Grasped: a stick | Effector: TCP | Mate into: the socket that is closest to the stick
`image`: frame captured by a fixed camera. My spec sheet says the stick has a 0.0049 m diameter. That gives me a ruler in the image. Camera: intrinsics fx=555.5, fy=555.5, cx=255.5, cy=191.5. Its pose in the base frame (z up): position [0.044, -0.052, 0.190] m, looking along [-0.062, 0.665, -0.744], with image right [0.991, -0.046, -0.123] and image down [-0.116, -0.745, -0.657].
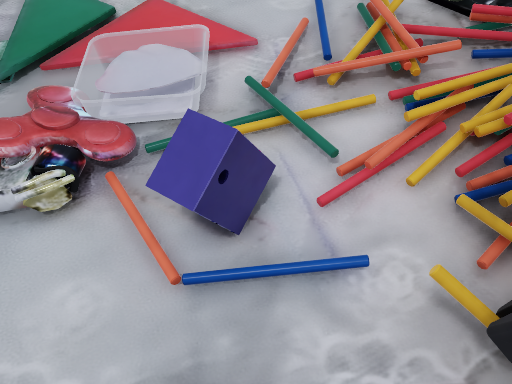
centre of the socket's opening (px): [223, 176]
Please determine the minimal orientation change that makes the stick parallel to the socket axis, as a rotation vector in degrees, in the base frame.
[-20, -24, 0]
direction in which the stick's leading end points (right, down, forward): [-0.74, -0.67, 0.02]
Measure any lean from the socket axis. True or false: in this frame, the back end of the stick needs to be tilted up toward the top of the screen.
True
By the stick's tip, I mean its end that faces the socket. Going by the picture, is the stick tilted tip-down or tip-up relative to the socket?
tip-up
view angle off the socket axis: 58°
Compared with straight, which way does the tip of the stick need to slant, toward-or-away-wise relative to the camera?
Away from the camera
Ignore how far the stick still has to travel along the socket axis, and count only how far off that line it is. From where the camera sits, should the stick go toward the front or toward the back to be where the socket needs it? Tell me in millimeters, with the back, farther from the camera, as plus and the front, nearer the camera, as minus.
-1.4 mm
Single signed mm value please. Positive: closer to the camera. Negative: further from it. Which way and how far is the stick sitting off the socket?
-1.4
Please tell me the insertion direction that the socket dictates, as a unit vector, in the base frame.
[-0.77, 0.64, 0.00]
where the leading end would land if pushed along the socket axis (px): [228, 171]
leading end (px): [433, 269]
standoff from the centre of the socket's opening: 83.3 mm
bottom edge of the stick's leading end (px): [428, 274]
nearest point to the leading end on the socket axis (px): [429, 276]
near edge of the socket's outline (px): [219, 175]
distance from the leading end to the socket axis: 3.0 mm
